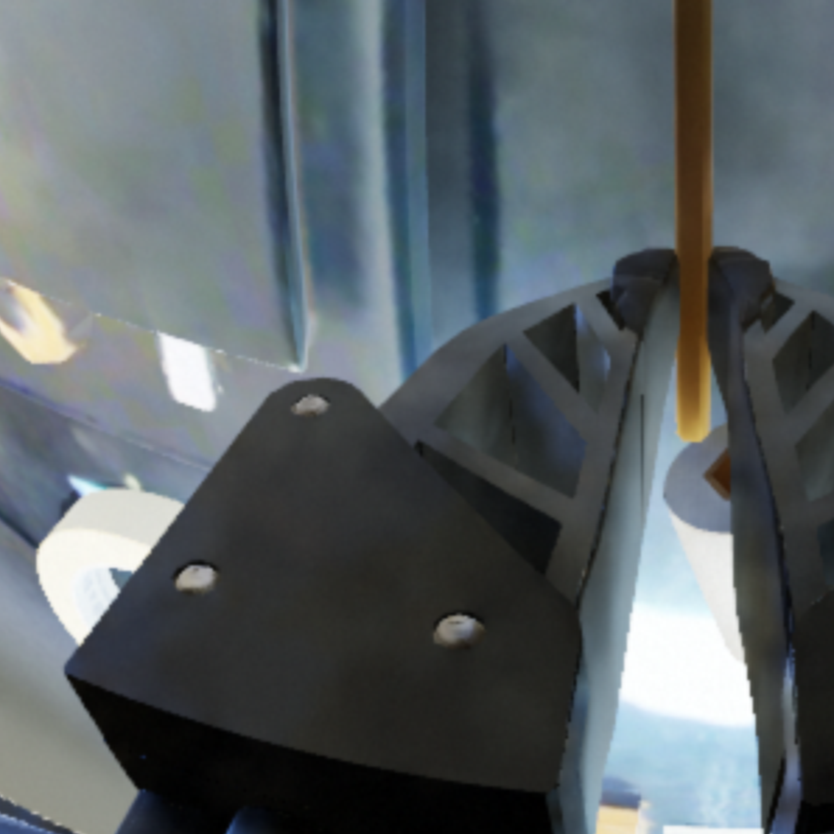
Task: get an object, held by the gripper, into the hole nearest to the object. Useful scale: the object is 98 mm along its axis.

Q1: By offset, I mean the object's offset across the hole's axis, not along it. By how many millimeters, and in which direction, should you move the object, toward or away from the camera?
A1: 8.9 mm toward the camera

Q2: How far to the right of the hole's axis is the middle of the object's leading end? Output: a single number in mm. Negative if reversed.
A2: -5.9

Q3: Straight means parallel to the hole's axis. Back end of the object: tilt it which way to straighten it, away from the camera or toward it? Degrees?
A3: Away from the camera, 3.4°

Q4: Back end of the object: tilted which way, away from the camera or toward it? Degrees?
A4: Toward the camera, 3.4°

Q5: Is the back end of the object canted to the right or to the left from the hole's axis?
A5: right

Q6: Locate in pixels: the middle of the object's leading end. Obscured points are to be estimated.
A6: (692, 432)

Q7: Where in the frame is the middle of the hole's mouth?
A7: (749, 470)

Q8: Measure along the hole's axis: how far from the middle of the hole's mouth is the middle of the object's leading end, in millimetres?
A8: 2.8 mm

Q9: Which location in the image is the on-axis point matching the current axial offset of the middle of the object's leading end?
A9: (745, 456)

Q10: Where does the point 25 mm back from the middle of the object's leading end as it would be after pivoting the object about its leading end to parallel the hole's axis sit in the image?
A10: (644, 295)

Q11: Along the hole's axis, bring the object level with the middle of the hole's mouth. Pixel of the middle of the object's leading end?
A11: (697, 446)
